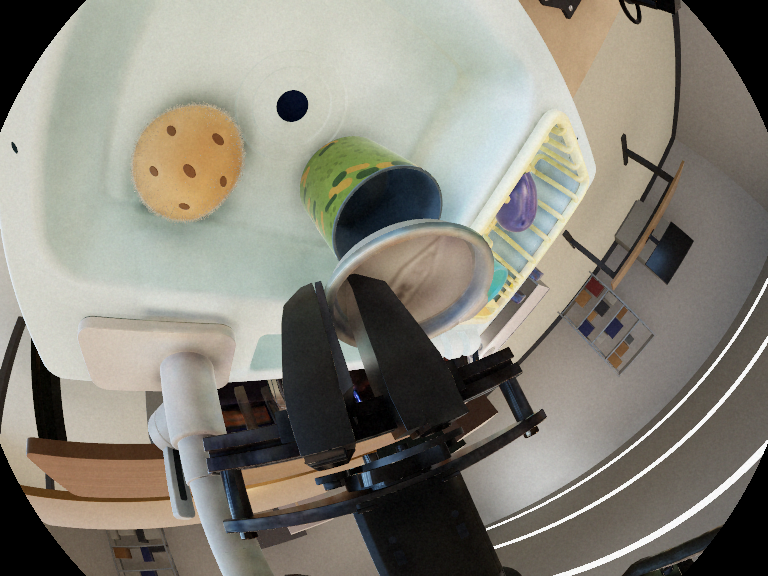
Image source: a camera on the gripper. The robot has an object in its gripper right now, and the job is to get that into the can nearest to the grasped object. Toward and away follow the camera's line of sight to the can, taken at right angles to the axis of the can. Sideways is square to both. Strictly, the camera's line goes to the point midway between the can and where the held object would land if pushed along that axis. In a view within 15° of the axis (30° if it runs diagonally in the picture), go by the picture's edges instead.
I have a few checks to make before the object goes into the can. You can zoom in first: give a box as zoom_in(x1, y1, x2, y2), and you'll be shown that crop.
zoom_in(140, 70, 520, 450)
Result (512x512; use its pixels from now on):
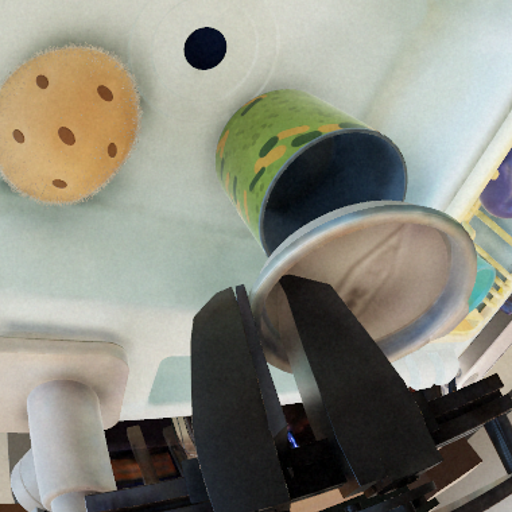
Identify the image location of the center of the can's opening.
(340, 209)
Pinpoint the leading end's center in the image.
(360, 287)
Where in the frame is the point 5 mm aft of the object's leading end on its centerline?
(366, 300)
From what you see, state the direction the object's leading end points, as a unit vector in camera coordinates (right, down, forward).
[-0.27, -0.72, 0.63]
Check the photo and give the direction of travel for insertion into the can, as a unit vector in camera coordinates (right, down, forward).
[-0.49, -0.64, 0.60]
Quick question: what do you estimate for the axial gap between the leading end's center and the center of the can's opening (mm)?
40
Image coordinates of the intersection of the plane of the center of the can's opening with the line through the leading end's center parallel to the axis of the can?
(298, 215)
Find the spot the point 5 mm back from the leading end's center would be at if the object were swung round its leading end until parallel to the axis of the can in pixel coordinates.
(370, 299)
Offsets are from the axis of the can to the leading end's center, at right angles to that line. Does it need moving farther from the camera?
Yes.
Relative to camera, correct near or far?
Far
